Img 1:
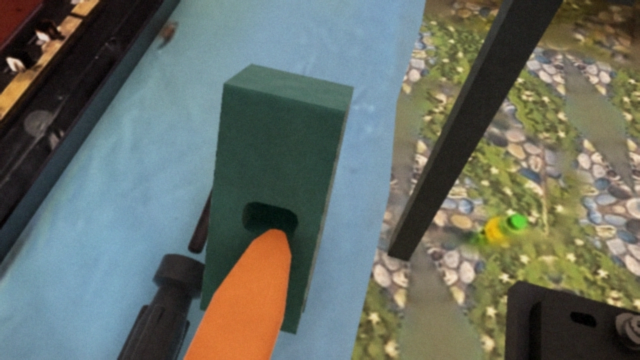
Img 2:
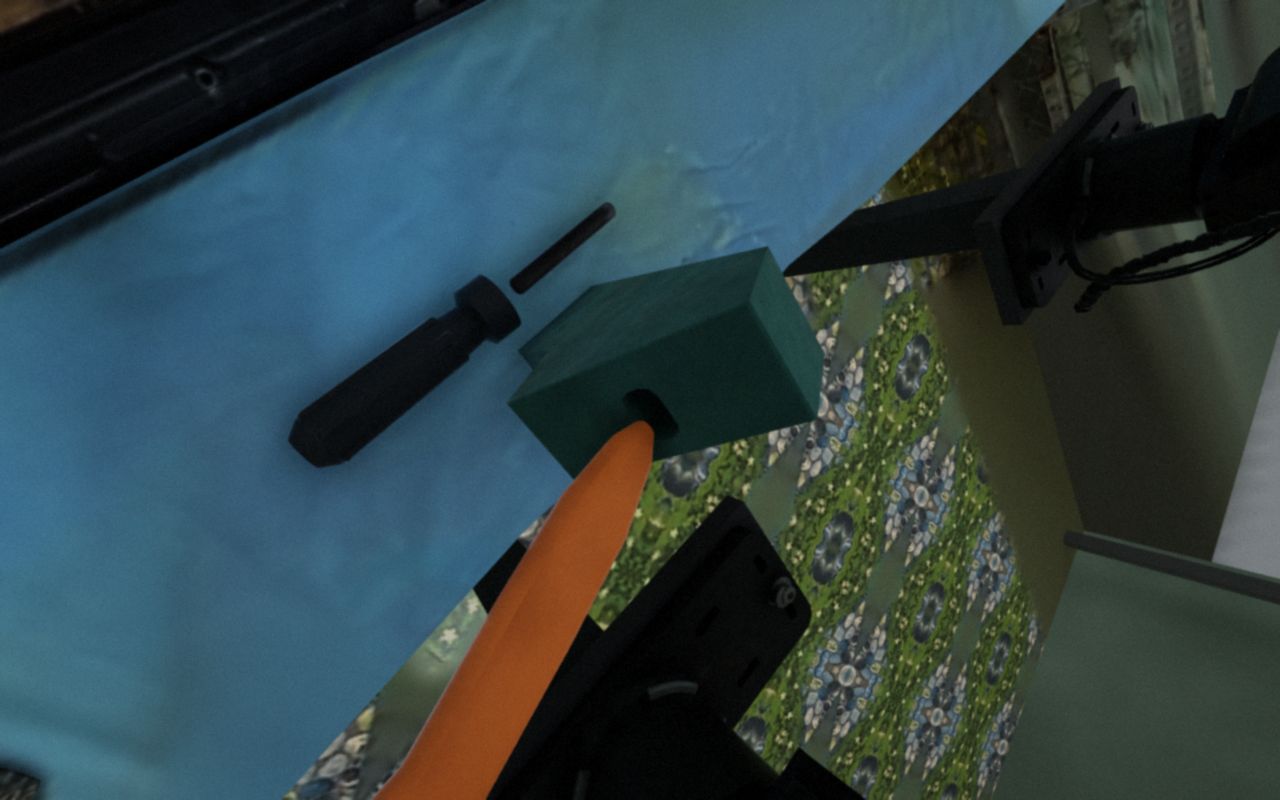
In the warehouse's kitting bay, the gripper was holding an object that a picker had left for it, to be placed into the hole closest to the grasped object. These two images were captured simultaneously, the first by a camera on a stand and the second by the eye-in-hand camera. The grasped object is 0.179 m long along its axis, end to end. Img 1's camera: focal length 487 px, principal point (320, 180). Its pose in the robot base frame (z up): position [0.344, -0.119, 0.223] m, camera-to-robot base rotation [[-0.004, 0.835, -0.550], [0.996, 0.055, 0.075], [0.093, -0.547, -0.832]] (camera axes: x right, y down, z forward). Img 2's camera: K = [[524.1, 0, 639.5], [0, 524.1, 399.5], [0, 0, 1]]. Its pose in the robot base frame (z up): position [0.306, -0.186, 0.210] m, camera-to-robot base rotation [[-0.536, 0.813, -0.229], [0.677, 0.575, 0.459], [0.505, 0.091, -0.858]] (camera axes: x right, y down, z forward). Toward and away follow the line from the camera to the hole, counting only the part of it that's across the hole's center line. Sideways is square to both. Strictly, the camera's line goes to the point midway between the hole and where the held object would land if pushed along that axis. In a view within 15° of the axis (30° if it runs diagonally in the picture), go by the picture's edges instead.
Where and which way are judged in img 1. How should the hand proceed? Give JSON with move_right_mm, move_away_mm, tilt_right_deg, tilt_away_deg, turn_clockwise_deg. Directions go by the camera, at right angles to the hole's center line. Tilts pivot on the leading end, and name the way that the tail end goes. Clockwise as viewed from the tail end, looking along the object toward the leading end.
{"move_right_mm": -3.6, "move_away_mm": -3.3, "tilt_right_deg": -1, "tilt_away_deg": -5, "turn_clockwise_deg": 0}
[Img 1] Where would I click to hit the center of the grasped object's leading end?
(276, 236)
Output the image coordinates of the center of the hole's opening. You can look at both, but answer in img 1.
(269, 221)
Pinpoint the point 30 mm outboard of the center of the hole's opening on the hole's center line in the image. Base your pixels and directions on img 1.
(238, 285)
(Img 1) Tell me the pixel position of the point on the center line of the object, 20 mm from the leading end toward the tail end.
(257, 283)
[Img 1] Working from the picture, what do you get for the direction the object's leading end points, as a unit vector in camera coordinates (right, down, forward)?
[0.16, -0.49, 0.86]
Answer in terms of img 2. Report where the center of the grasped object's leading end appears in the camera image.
(643, 429)
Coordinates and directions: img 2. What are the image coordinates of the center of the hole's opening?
(650, 415)
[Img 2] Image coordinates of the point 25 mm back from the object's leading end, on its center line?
(599, 506)
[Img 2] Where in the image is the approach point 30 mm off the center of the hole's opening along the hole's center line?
(606, 508)
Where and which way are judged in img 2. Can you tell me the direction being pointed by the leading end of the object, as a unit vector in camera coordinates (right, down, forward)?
[0.39, -0.64, 0.66]
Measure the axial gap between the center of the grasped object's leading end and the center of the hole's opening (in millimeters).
0.6 mm
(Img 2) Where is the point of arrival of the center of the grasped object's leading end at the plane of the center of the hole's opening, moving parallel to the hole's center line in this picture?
(644, 427)
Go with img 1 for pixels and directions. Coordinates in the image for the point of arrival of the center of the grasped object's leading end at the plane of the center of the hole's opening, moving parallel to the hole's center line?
(277, 235)
